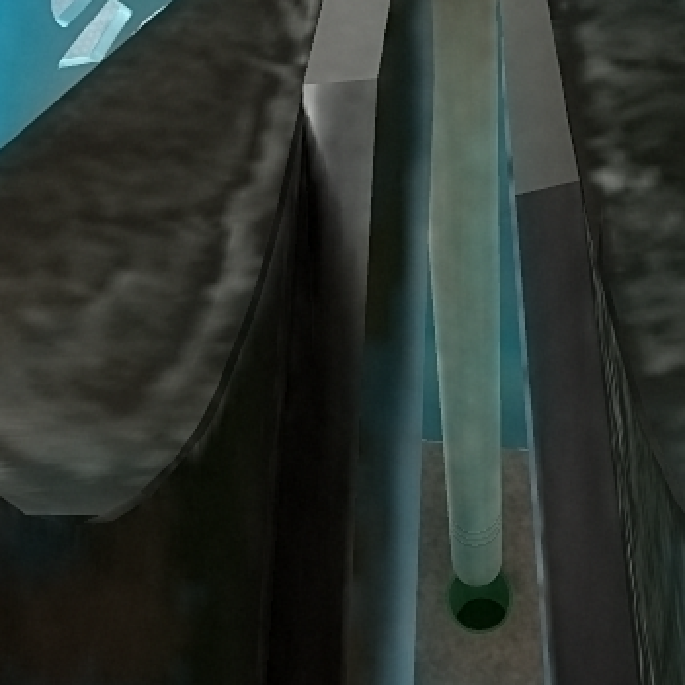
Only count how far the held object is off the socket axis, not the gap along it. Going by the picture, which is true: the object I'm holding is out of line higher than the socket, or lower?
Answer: higher
